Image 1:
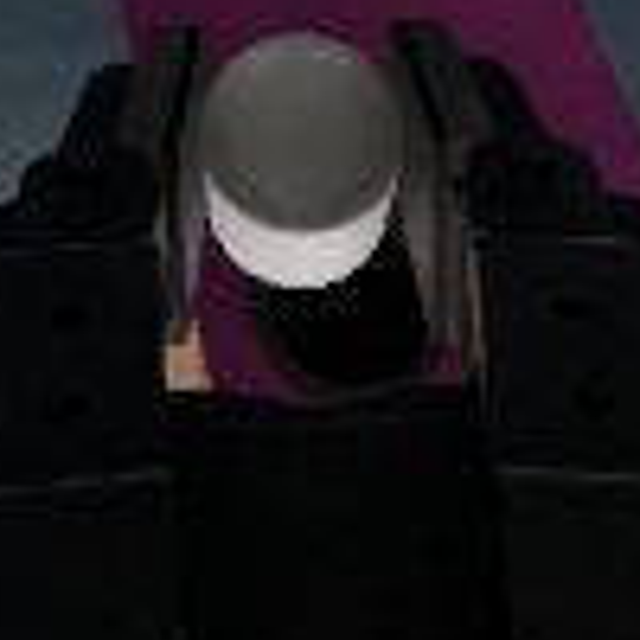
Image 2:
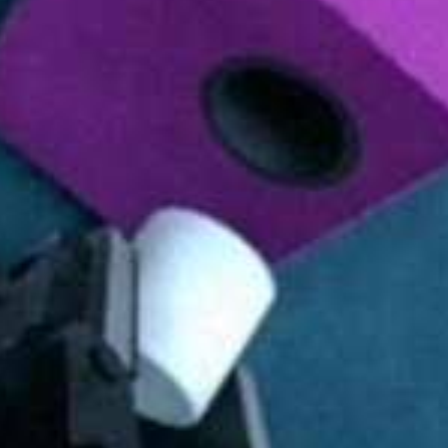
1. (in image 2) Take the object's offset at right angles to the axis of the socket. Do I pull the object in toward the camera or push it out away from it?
Pull it in toward the camera, 12.2 mm.
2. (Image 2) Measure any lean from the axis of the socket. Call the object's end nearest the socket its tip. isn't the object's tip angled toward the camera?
yes
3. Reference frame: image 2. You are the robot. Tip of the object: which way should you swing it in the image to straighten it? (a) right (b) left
b
